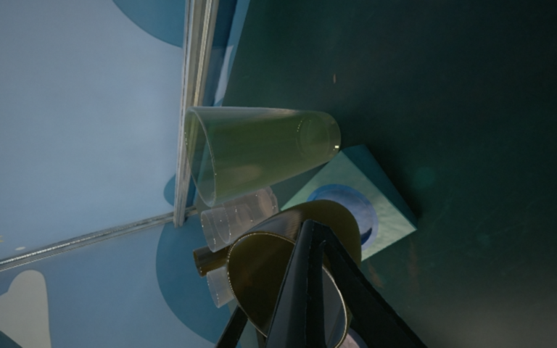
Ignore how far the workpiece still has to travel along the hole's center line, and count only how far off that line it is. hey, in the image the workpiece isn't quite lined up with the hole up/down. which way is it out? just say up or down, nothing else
up

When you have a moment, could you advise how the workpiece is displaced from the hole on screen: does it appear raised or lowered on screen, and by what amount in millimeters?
Raised, 6 mm

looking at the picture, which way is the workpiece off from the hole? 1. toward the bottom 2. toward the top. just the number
2
